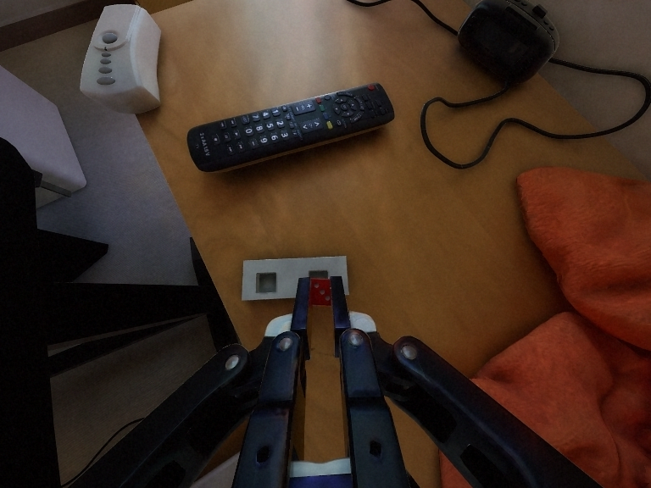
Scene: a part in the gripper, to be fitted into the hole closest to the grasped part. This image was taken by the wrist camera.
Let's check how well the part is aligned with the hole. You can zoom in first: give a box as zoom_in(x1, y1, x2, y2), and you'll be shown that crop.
zoom_in(260, 240, 360, 340)
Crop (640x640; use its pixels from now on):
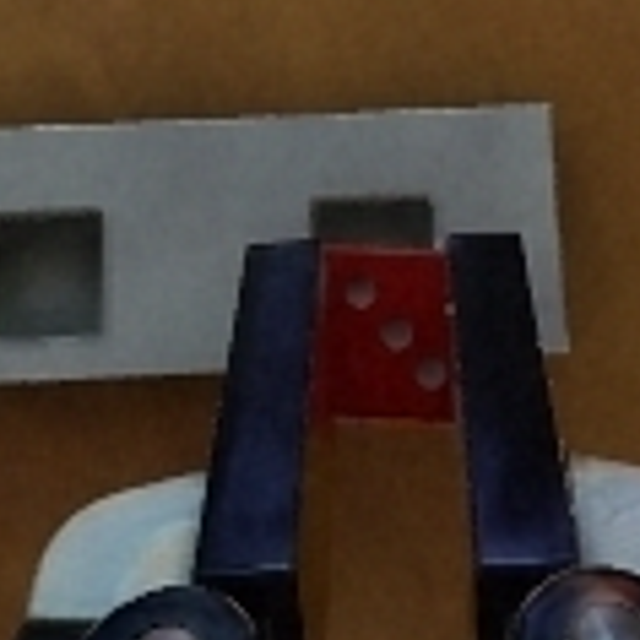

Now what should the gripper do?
Tilt the part's back end 3 degrees right and 9 degrees down in the image, pivoting on its leading end. Turn it 6 degrees counterclockwise, as seen from its back end. Shift the part 3 mm left and 10 mm up in the image. Then slide it straight in.

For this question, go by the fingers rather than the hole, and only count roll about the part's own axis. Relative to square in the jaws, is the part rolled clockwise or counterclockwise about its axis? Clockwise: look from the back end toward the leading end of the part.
clockwise
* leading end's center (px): (401, 349)
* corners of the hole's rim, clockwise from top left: (307, 196), (433, 190), (440, 320), (311, 326)
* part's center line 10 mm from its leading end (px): (397, 337)
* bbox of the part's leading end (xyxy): [321, 271, 478, 431]
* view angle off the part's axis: 7 degrees
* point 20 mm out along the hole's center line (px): (372, 252)

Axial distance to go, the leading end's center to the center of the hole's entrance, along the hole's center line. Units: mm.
Unclear when looking along the axis: about 26 to 43 mm. A side view would help.
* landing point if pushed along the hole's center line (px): (397, 337)
